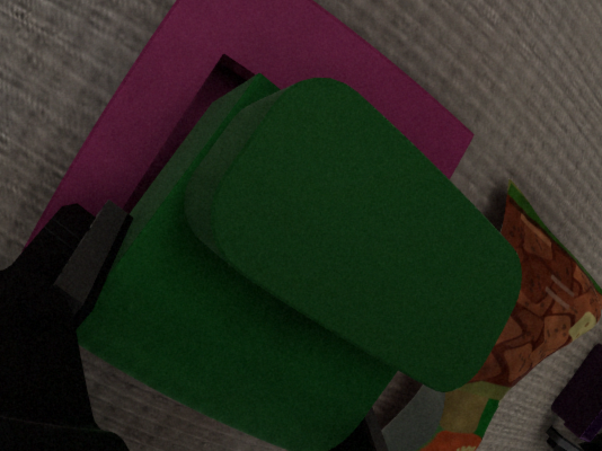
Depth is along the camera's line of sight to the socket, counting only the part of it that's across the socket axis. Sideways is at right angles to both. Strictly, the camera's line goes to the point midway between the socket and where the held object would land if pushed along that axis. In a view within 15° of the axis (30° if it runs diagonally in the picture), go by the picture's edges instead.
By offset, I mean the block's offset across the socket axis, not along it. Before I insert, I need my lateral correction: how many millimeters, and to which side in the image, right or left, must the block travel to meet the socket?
11.1 mm, right
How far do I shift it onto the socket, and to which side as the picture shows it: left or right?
11.1 mm to the right
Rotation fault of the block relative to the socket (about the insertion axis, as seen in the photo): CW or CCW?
CW
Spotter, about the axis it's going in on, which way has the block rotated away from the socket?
Clockwise
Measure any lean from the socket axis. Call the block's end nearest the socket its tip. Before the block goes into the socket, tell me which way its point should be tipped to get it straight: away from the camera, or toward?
Toward
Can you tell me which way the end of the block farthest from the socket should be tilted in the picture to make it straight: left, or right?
Left
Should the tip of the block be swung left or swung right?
It should be swung right.
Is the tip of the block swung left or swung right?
It's swung left.
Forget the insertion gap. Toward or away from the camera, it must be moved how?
Toward the camera
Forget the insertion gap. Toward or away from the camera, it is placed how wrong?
Too far away from the camera
